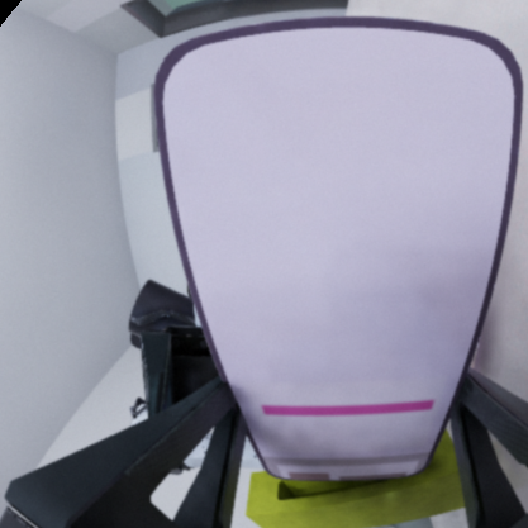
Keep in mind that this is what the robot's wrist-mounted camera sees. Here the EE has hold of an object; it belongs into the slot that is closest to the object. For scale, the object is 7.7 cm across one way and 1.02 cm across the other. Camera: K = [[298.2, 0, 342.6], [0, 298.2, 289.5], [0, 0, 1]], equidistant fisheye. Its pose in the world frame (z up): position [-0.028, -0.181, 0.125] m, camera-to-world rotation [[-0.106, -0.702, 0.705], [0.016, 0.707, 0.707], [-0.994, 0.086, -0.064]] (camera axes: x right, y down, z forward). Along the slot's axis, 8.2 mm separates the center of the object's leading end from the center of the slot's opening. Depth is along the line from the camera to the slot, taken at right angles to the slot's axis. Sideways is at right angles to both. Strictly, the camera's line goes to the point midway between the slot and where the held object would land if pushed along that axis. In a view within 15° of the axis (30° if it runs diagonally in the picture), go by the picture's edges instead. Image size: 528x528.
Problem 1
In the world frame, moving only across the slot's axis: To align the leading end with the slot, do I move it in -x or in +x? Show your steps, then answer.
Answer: Move right ≈ 0.3 mm, along [0.36, -0.07, -0.93]
Move away from the camera ≈ 1.7 mm, along [0.86, 0.42, 0.29]
x: 0.3 × 0.36 + 1.7 × 0.86 = 1.6 mm
=> +x
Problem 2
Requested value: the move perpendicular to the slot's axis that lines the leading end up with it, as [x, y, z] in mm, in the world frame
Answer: [1.6, 0.7, 0.2]
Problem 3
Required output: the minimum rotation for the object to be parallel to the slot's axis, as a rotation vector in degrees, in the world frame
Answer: [-13, -4, 8]
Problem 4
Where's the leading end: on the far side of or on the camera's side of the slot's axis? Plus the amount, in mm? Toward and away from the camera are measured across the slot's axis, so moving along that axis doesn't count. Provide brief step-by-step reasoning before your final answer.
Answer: Leading end at (346, 473), slot at (349, 478)
Gap along the axis ≈ 8.2 mm
Pushed straight in, it lands at (350, 480)
Its miss has a component of 2.6 px towards the camera
Scale that way ≈ 1.56 px/mm
Offset = 2.6 / 1.56 = 1.7 mm
=> 1.7 mm to the camera's side
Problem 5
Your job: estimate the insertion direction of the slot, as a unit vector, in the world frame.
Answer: [-0.37, 0.90, -0.21]
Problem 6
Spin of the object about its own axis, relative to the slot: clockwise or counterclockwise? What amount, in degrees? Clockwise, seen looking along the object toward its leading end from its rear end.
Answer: 6° clockwise
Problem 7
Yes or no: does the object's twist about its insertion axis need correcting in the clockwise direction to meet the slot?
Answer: No
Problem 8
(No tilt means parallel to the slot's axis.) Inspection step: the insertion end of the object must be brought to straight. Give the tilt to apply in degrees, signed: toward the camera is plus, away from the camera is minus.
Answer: 13°
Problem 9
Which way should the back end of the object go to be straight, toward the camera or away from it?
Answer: Away from the camera, by 13°.
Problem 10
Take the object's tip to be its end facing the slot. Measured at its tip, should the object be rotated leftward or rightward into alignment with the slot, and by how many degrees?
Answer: Rightward, 10°
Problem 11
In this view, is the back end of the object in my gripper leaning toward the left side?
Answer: No
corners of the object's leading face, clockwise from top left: (280, 463), (412, 460), (414, 477), (278, 480)
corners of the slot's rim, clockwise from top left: (278, 480), (422, 447), (429, 467), (277, 500)
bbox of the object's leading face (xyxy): [278, 460, 414, 480]
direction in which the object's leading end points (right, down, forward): [0.02, 0.86, 0.52]
